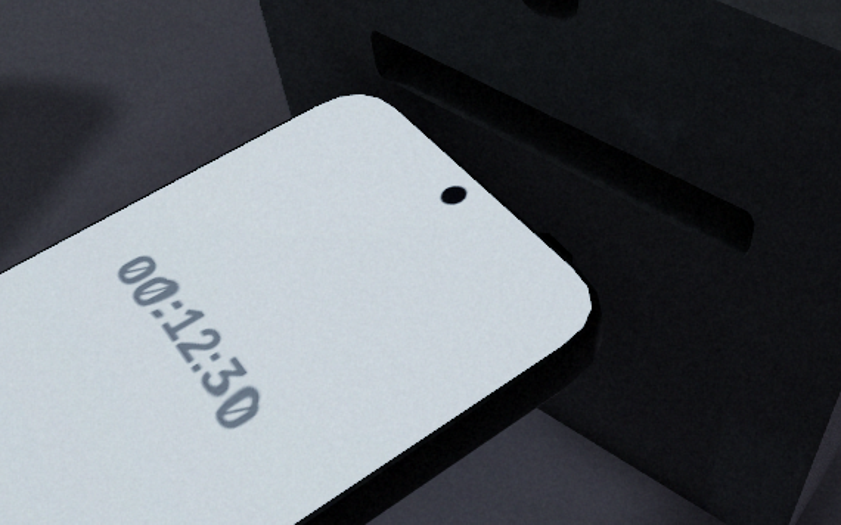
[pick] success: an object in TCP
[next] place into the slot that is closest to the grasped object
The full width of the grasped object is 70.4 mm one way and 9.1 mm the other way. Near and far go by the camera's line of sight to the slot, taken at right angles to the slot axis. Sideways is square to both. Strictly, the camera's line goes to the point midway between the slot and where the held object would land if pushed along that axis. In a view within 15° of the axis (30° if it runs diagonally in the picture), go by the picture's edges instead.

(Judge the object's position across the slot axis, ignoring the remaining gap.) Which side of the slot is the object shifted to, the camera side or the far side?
The far side, 7 mm.

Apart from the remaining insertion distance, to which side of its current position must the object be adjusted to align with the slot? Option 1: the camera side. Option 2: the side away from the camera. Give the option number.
1

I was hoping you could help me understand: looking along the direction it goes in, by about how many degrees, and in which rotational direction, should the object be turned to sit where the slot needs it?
6° clockwise

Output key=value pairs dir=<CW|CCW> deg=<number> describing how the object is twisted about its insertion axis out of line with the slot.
dir=CCW deg=6

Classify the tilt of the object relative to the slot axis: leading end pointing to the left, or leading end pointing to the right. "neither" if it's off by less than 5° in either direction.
Right

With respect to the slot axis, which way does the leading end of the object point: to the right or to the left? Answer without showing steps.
Right

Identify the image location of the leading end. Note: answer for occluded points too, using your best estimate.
(487, 197)

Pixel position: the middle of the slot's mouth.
(547, 137)

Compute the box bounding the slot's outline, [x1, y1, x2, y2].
[368, 27, 756, 261]

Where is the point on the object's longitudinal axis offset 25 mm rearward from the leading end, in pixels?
(357, 275)

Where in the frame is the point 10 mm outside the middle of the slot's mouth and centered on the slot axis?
(511, 178)

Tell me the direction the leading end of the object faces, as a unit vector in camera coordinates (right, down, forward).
[0.81, -0.49, 0.33]

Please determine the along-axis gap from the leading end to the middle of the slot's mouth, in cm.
1.1 cm

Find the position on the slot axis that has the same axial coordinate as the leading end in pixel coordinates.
(506, 184)

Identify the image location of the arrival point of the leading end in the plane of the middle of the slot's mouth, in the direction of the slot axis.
(527, 152)
